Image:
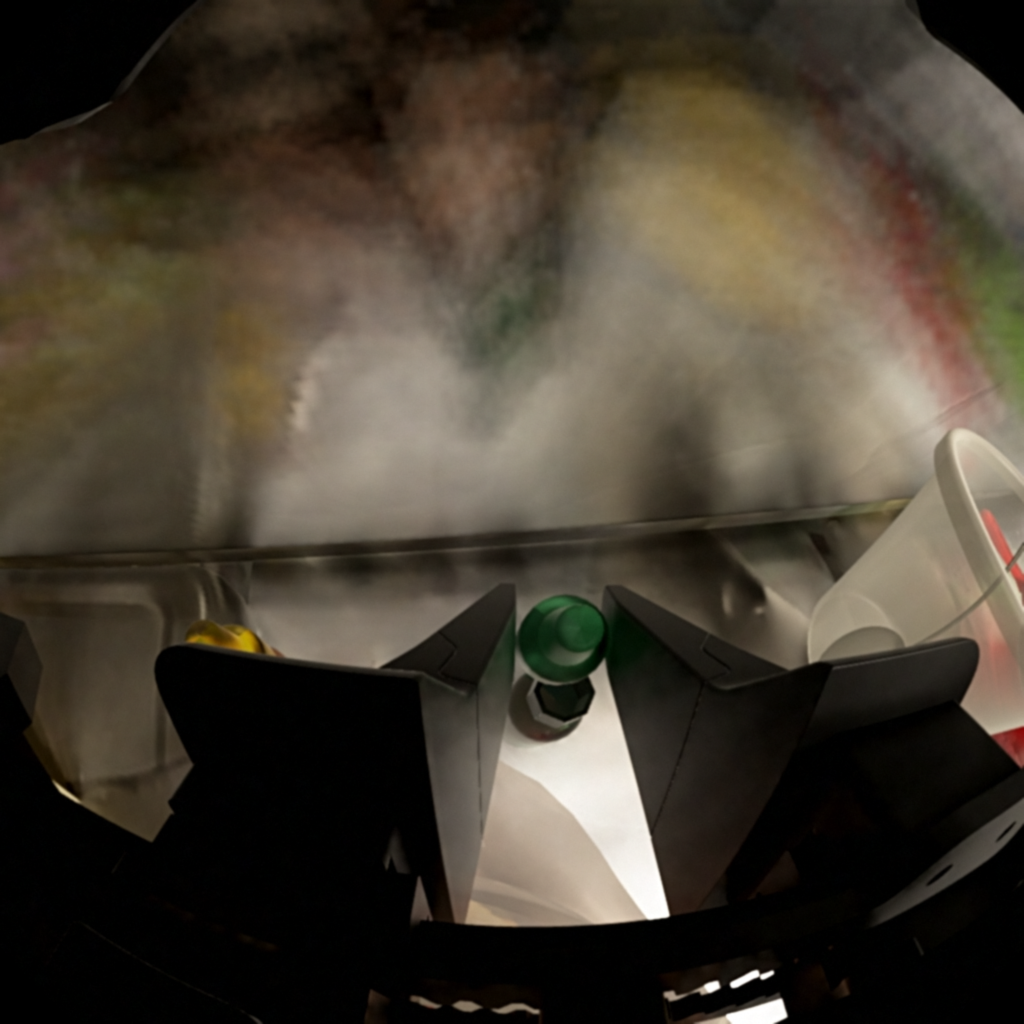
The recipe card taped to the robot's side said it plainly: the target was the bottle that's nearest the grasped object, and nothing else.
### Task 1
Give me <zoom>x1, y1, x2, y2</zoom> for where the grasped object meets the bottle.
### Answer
<zoom>390, 480, 640, 730</zoom>
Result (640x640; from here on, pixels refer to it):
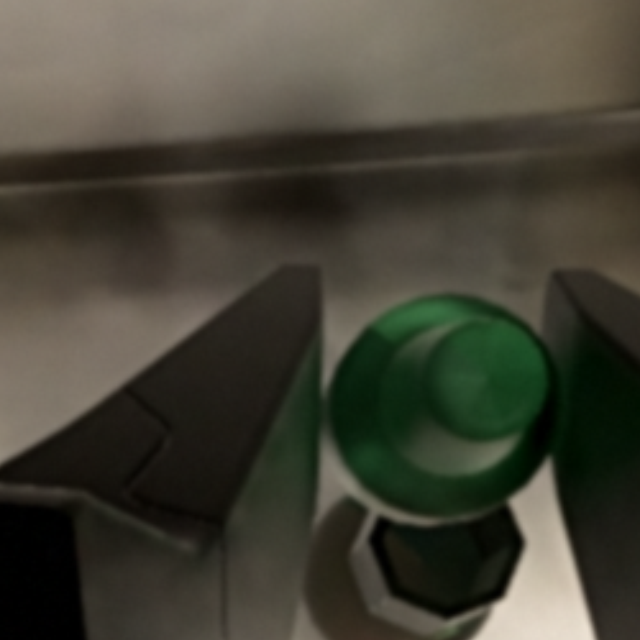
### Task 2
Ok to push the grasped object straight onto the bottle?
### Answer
Not yet. Tilt the grasped object's tail end 8° to the right and 11° toward the top of the picture, pivoting on its leading end. Move the grasped object 3.3 mm to the right and 10.4 mm toward the bottom of the picture. Then slide it straight on.
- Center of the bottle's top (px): (447, 541)
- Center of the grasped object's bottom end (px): (428, 418)
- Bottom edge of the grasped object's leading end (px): (429, 526)
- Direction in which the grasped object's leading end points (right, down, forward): [0.01, 0.38, 0.92]
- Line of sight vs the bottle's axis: 18°
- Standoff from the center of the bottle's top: 7.5 mm
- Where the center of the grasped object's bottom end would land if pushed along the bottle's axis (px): (411, 440)
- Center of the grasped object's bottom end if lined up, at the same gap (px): (466, 525)
